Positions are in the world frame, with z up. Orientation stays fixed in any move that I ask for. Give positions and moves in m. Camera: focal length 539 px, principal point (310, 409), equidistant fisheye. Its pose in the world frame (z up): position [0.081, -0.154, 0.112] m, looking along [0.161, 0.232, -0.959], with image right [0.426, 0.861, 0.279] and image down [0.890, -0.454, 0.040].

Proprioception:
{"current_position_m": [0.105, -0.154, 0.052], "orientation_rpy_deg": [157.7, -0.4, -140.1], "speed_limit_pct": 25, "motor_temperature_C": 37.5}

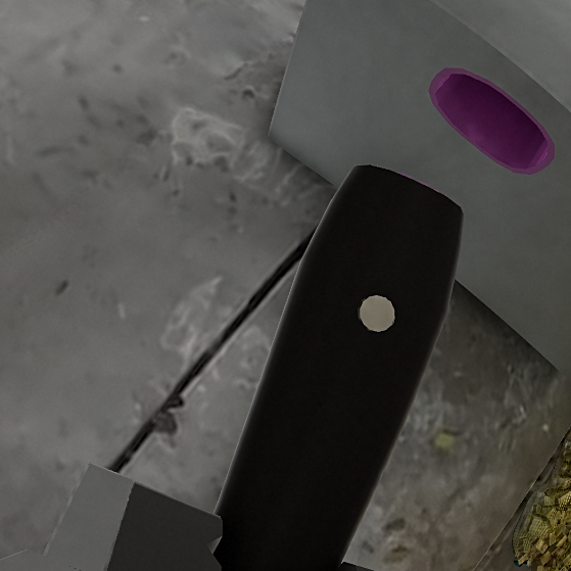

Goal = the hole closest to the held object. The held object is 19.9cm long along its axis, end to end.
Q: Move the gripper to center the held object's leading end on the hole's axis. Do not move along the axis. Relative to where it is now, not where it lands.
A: [0.003, 0.002, -0.002]
